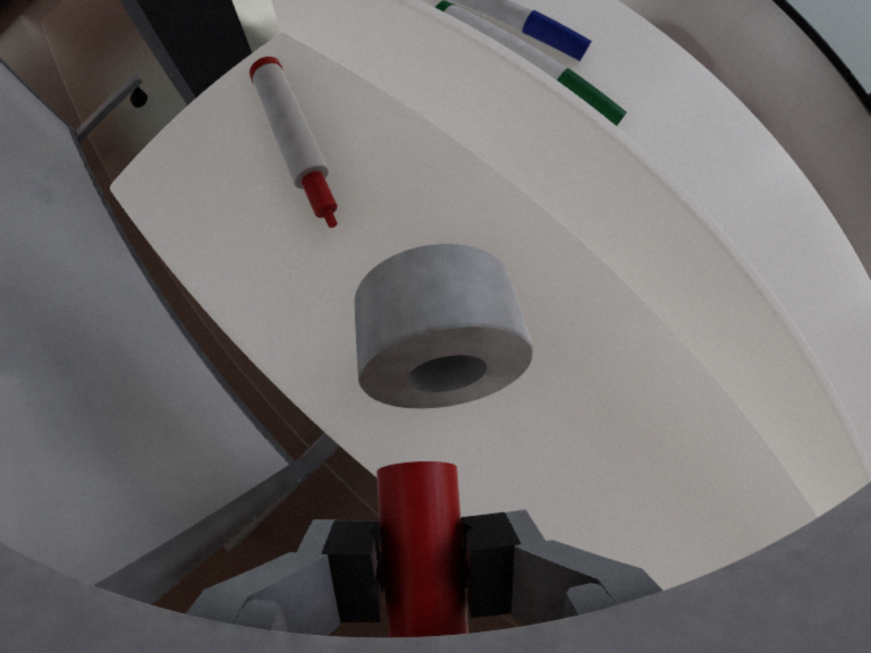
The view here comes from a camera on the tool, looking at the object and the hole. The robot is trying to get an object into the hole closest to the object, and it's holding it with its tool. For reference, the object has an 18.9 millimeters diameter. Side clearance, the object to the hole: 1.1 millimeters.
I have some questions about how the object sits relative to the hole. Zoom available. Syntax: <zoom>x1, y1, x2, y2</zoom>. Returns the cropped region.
<zoom>260, 263, 650, 653</zoom>
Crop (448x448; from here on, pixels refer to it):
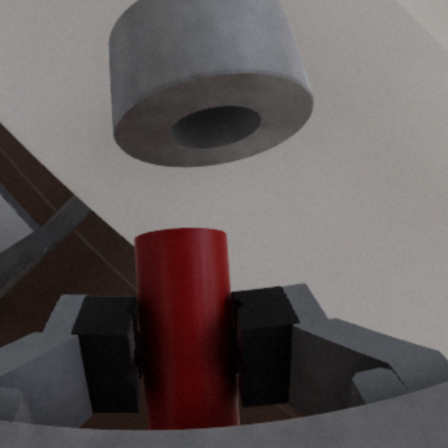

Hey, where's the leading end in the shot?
[180, 238]

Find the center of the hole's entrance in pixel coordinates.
[215, 128]

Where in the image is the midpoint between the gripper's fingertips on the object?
[185, 320]

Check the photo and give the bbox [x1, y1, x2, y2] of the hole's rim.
[170, 106, 261, 148]

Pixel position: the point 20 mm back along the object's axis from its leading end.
[187, 335]

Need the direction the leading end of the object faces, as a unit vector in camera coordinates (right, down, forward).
[-0.07, -0.84, 0.54]

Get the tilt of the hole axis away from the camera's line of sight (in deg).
65

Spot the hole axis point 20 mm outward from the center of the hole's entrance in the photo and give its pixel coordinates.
[231, 212]

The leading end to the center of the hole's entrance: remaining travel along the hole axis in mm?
24.1 mm

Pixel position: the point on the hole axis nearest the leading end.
[234, 231]

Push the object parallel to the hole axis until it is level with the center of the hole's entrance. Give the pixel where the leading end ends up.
[166, 134]

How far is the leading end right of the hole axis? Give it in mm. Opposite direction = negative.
-11.2

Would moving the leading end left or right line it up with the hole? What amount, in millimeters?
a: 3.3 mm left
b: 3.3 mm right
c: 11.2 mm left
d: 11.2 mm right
d

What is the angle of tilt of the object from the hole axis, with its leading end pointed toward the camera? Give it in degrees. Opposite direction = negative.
0

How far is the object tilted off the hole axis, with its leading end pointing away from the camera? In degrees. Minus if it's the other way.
0
